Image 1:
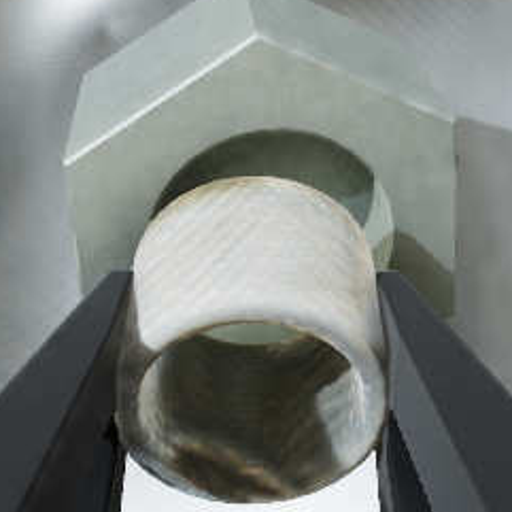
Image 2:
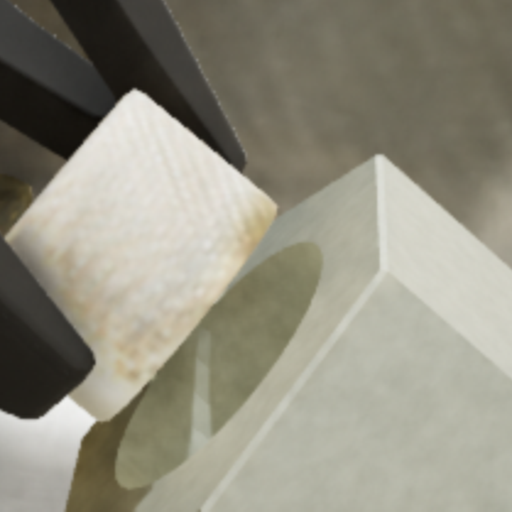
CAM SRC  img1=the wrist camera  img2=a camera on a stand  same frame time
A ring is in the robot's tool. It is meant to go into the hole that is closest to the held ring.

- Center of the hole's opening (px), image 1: (271, 243)
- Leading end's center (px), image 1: (253, 270)
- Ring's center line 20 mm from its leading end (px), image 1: (251, 411)
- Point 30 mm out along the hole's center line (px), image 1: (303, 414)
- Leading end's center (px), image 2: (191, 314)
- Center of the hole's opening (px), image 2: (217, 361)
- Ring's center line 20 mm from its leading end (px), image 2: (46, 194)
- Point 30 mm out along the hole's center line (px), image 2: (2, 181)
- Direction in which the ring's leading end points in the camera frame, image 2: [0.77, 0.64, 0.03]
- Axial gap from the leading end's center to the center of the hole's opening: 5.0 mm
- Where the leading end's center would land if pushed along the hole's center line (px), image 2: (226, 343)
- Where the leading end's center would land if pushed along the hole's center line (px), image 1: (250, 247)
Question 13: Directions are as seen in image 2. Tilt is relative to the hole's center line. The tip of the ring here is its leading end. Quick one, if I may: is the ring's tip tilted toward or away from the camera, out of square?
Toward
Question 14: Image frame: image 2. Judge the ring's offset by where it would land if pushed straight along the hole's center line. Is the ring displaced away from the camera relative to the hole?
Yes
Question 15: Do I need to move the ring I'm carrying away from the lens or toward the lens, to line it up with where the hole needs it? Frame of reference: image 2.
I need to move it toward the lens.
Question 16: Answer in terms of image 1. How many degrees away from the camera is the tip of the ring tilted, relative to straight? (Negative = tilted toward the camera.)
-9°
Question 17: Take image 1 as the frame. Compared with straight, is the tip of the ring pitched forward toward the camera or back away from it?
The tip is pitched forward toward the camera.
